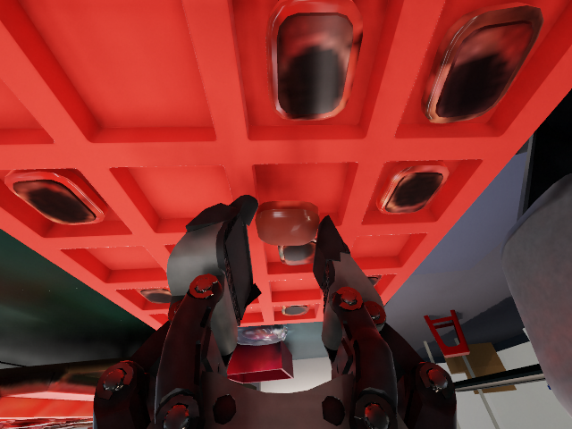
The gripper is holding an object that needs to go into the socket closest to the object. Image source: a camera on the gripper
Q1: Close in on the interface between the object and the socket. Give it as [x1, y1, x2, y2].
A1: [150, 50, 410, 310]
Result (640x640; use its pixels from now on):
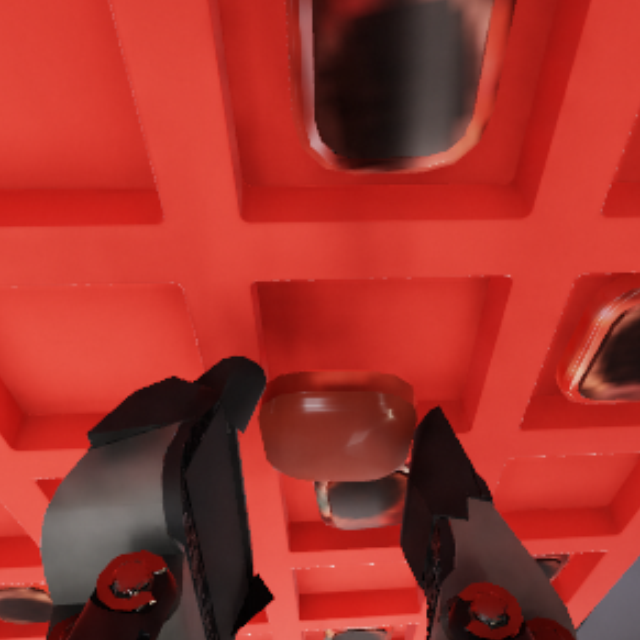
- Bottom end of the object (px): (337, 412)
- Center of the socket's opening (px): (377, 369)
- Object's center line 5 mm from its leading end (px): (337, 432)
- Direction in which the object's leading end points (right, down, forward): [0.00, -0.86, 0.51]
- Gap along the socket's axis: 8 mm
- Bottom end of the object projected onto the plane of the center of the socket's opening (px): (334, 387)
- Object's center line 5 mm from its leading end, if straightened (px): (338, 430)
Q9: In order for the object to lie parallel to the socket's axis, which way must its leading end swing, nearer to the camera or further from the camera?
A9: Further
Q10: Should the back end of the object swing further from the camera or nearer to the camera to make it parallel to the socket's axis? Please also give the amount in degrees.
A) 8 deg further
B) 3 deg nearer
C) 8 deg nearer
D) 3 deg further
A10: C
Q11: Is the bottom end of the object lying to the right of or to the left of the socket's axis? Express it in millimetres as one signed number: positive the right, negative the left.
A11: -10
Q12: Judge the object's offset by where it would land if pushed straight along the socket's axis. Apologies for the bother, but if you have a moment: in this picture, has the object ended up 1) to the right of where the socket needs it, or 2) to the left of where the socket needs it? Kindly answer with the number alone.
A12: 2
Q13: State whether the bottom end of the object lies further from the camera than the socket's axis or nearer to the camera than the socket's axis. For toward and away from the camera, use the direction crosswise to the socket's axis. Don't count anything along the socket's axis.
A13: Further
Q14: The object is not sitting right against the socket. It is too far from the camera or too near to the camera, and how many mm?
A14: Too far from the camera, by 4 mm.
